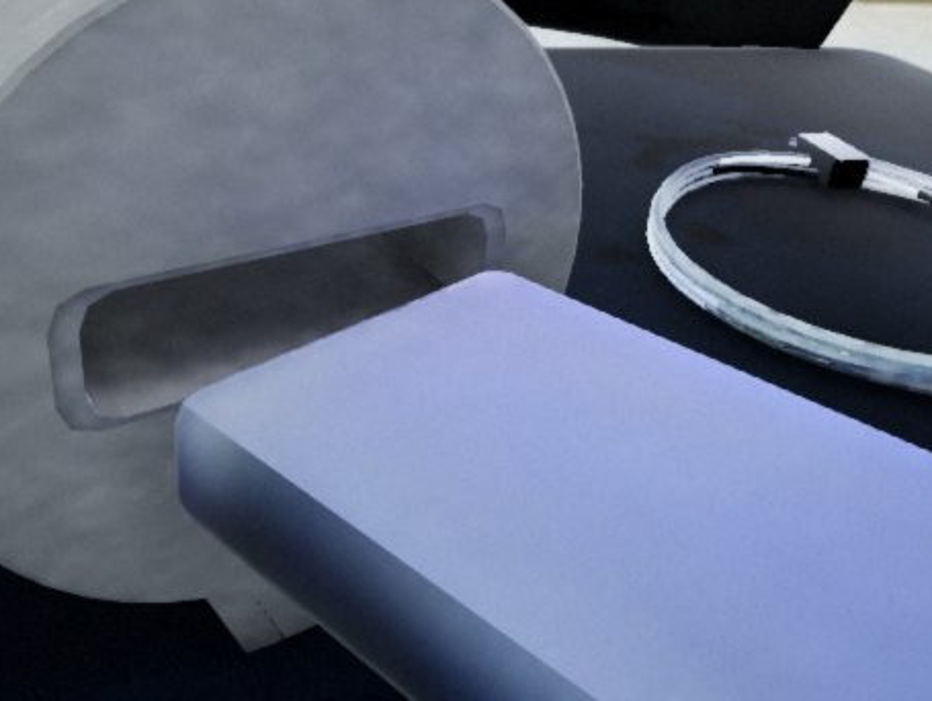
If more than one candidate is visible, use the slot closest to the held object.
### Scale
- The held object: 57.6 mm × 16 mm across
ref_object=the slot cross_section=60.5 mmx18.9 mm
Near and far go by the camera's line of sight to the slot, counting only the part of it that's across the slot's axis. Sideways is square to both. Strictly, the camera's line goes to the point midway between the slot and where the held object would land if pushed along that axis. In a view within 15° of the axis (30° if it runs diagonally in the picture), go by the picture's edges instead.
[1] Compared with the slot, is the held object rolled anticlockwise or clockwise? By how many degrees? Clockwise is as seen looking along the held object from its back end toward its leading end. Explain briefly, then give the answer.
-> Across its leading end, its midline runs from (350, 410) to (357, 316)
Matched to the slot, that would run from (353, 409) to (354, 318)
So it's rolled about 4° clockwise
Answer: clockwise, 4°
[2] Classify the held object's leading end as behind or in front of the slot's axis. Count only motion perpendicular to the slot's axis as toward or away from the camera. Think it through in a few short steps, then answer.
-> Leading end at (353, 364), slot at (309, 307)
Gap along the axis ≈ 12.8 mm
Pushed straight in, it lands at (310, 317)
Its miss has a component of 7.9 px away from the viewer
Scale that way ≈ 5.44 px/mm
Offset = 7.9 / 5.44 = 1.5 mm
Answer: behind
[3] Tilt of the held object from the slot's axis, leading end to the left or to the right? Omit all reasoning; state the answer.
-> left
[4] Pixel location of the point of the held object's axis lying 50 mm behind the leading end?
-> (705, 564)
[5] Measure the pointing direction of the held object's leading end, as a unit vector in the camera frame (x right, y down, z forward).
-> [-0.76, -0.30, 0.57]
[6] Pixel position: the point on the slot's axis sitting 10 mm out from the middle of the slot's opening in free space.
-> (342, 343)
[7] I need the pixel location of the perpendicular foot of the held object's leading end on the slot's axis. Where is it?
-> (352, 354)
